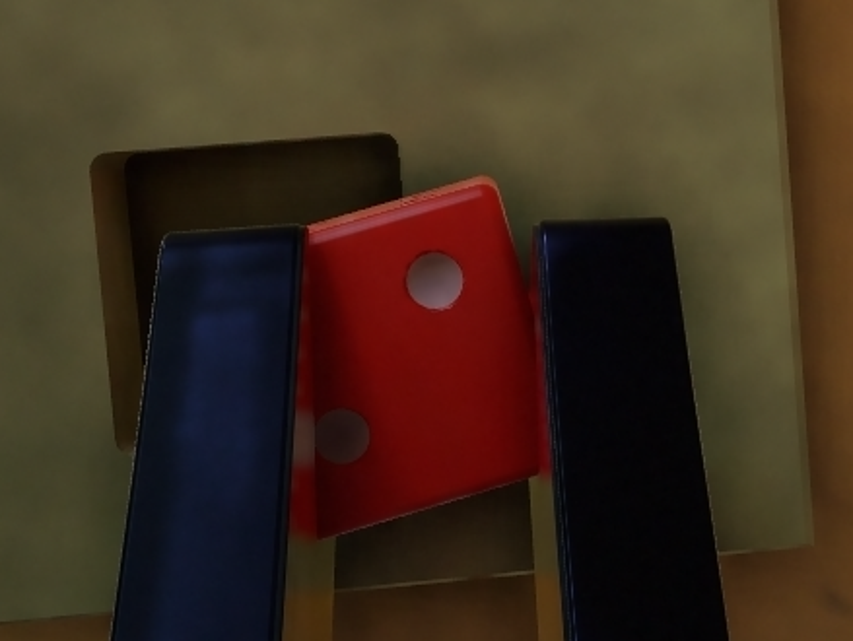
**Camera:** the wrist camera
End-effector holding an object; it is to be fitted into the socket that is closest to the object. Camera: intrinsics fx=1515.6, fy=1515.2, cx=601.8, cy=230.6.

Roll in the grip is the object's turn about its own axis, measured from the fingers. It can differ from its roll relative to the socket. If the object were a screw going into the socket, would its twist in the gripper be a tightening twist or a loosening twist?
It would be a loosening twist of 15 degrees.
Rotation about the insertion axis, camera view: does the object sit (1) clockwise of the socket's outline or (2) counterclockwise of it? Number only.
2
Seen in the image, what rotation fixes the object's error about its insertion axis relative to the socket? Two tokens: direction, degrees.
clockwise 12
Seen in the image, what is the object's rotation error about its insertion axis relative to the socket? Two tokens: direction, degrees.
anticlockwise 12
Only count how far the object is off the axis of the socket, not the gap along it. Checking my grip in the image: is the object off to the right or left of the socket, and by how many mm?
Right, 9.5 mm
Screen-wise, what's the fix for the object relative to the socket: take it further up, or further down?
Take it further up on the screen.
